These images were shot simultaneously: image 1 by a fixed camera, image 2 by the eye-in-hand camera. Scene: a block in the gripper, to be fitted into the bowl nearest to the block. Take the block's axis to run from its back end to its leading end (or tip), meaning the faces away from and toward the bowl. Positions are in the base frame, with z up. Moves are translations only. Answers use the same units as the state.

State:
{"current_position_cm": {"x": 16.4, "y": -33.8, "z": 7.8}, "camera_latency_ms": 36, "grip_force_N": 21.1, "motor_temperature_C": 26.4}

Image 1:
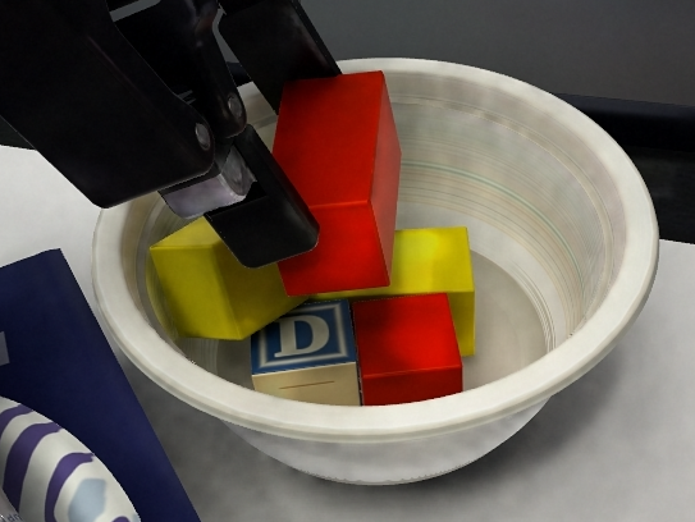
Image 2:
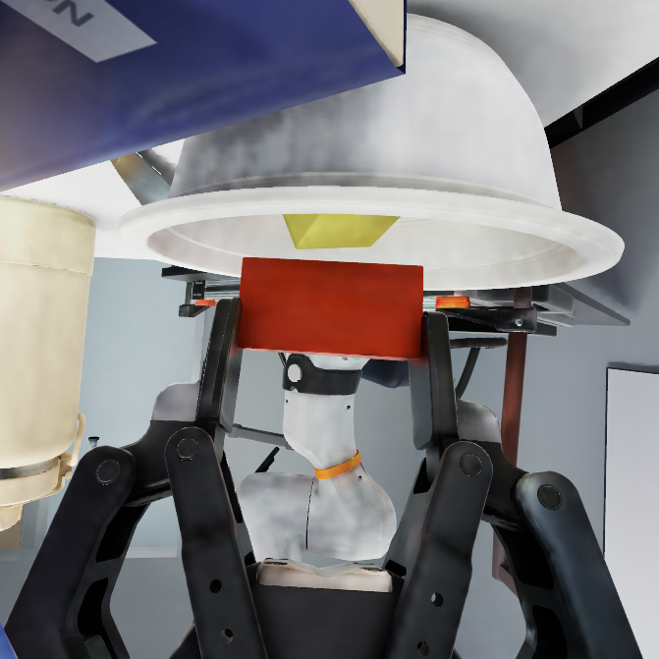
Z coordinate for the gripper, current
7.8 cm
